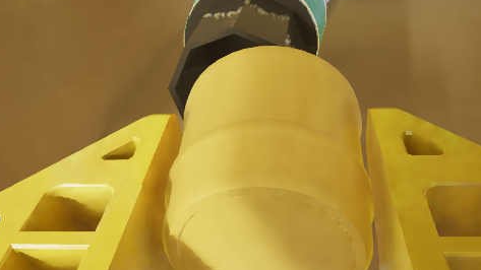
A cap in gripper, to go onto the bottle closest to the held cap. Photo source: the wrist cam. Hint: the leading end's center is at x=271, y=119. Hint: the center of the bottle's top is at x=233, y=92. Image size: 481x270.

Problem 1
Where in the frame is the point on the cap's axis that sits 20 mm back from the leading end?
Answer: x=267, y=191

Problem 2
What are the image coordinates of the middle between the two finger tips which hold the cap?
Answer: x=267, y=126

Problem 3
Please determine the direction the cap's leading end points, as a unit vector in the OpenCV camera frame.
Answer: [0.12, -0.58, 0.81]

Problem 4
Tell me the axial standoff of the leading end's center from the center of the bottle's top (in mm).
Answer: 7.7

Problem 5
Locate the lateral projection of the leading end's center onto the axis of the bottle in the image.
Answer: x=228, y=107

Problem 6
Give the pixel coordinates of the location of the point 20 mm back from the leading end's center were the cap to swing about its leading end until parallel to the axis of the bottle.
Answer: x=262, y=170

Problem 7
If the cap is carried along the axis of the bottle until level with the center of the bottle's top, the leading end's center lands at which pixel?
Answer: x=274, y=103

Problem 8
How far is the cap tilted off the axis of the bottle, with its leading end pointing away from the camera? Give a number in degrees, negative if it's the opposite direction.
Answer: -12

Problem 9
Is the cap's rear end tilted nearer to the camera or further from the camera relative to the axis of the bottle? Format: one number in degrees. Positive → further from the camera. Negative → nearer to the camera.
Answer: 12
